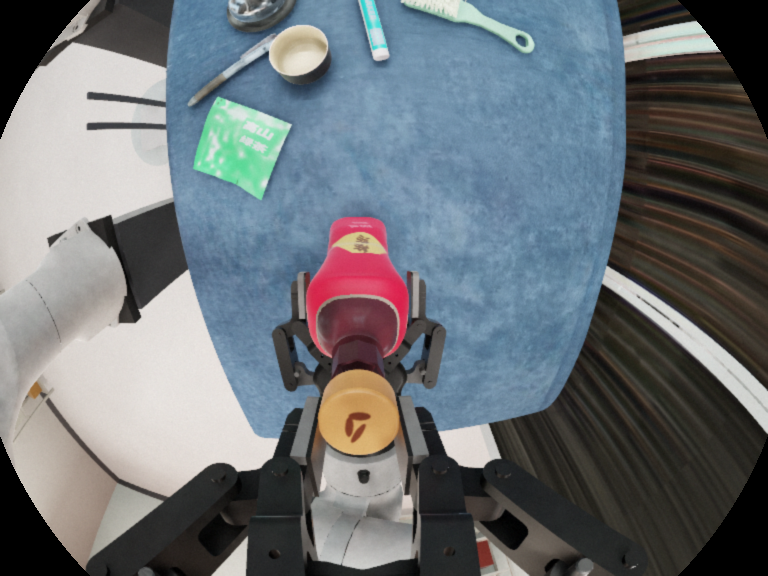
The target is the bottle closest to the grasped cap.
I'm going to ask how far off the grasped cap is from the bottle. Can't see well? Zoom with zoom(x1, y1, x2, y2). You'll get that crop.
zoom(290, 340, 430, 480)
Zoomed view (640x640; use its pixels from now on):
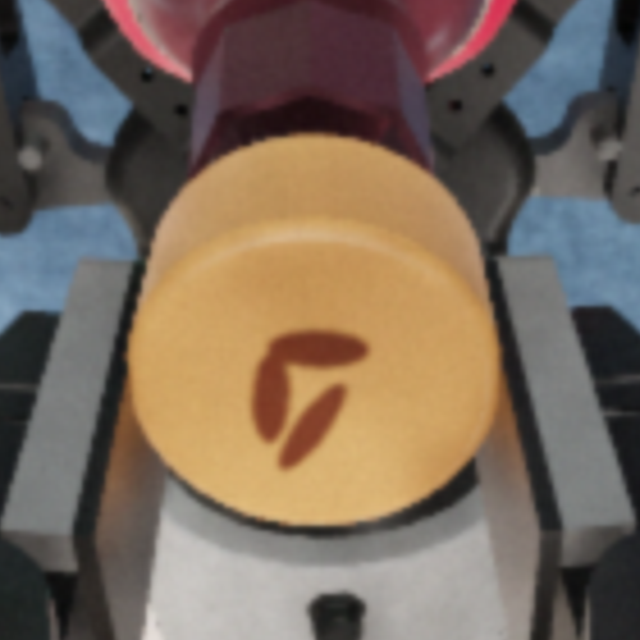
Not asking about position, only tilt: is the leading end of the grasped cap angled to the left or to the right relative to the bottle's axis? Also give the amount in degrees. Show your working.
Leading end at x=316, y=284
10 mm back along its center line: x=314, y=340
If it were straight, that would be at x=318, y=370
The difference has a component of 2.9 px to the left
At about 11.86 px/mm, that's 2.9 / 11.86 = 0.2 mm
Its tail end leans asin(0.2 / 10) = 1° that way, so its leading end points to the right
Answer: Right, 1°
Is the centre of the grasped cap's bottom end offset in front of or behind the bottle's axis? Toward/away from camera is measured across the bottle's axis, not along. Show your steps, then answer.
Leading end at x=316, y=284, bottle at x=311, y=177
Gap along the axis ≈ 16.9 mm
Pushed straight on, it lands at x=313, y=159
Its miss has a component of 17.3 px toward the viewer
Scale that way ≈ 7.03 px/mm
Offset = 17.3 / 7.03 = 2.5 mm
Answer: In front
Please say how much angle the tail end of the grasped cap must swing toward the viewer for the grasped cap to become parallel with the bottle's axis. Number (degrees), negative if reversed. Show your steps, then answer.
If it were straight, the grasped cap would be seen about 49° from end-on
It's seen about 28° from end-on
Its tail end leans 49 - 28 = 21° toward the viewer, so its leading end points away from the viewer
Answer: -21
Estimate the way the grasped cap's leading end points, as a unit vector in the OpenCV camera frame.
[-0.07, -0.09, 0.99]
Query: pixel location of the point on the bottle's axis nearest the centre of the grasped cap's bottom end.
x=313, y=302
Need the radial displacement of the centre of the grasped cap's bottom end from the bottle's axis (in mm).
2.5 mm
